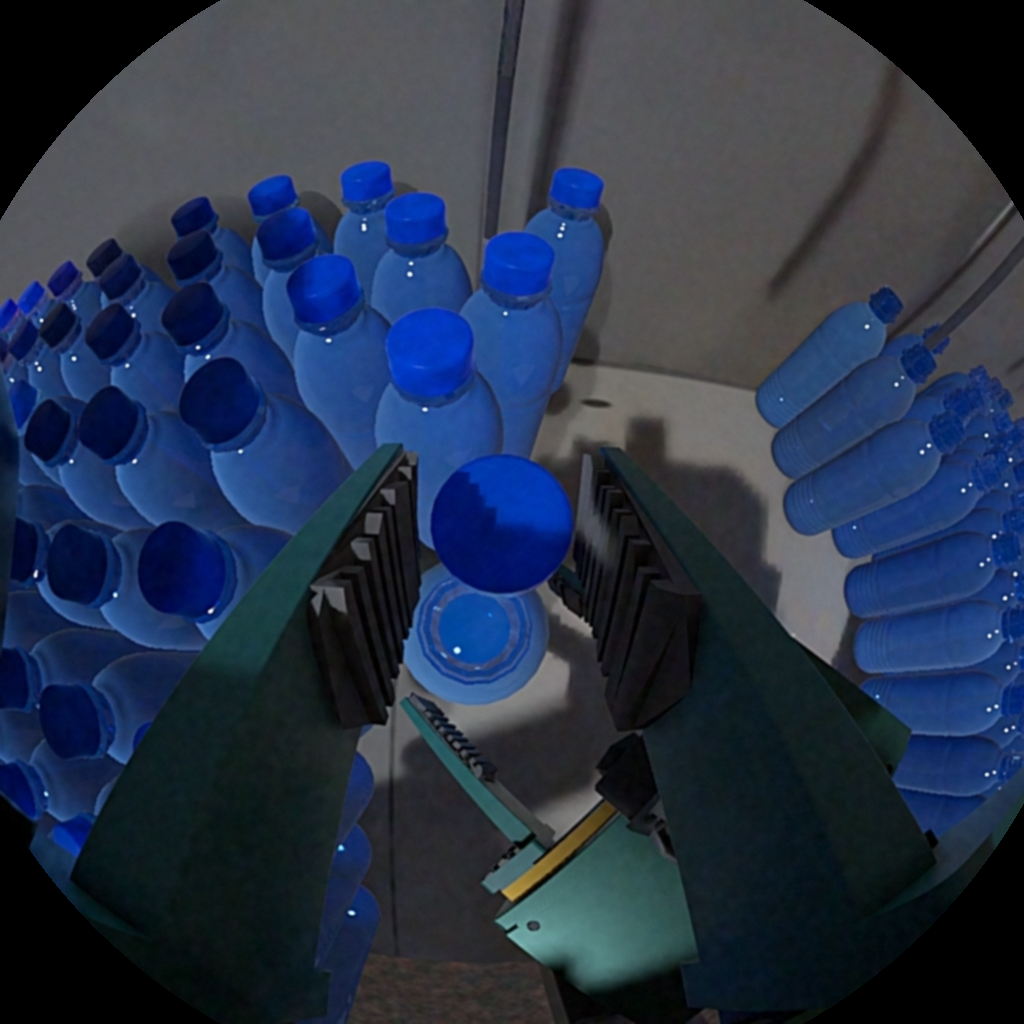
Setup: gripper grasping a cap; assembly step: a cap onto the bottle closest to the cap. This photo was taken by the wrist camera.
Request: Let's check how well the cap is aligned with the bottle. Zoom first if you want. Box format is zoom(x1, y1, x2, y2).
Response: zoom(240, 260, 670, 690)
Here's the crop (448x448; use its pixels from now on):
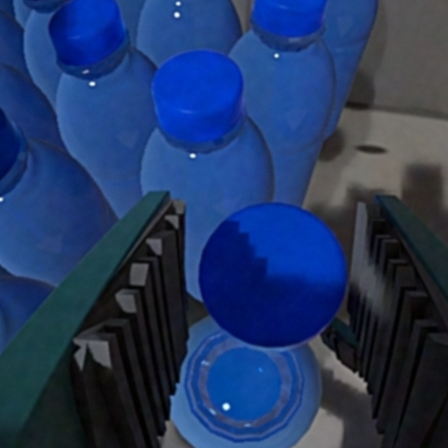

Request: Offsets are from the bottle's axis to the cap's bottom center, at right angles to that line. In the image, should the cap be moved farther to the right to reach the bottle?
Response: No

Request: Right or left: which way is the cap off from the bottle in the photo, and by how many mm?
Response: Right, 5 mm

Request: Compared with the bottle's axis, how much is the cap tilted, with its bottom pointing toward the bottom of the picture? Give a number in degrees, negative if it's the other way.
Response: -4

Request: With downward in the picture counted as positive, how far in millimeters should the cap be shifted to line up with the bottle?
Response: +20 mm

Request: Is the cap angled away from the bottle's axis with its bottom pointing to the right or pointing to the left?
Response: Right

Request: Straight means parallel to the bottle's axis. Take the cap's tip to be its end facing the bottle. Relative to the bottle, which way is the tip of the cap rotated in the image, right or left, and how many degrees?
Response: Right, 4 degrees

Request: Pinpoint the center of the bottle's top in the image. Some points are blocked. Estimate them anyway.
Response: [245, 381]

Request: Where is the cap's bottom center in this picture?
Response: [272, 284]

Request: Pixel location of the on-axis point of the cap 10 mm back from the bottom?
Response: [272, 274]

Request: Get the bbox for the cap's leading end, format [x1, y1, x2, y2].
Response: [205, 220, 339, 352]

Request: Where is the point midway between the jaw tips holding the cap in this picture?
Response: [271, 255]

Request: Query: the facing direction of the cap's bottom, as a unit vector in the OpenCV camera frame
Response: [-0.03, 0.23, 0.97]

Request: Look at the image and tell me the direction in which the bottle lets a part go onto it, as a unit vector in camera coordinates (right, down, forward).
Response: [-0.10, 0.30, 0.95]

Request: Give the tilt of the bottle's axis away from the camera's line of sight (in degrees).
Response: 2°

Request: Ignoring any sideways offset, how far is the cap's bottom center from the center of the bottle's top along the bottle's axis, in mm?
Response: Unclear when looking along the axis: probably 3 to 14 mm. A side view would help.

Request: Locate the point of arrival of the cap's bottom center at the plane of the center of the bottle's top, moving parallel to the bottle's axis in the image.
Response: [269, 292]

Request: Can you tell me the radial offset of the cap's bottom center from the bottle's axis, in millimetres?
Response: 21 mm

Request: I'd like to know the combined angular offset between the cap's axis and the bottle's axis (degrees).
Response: 6°
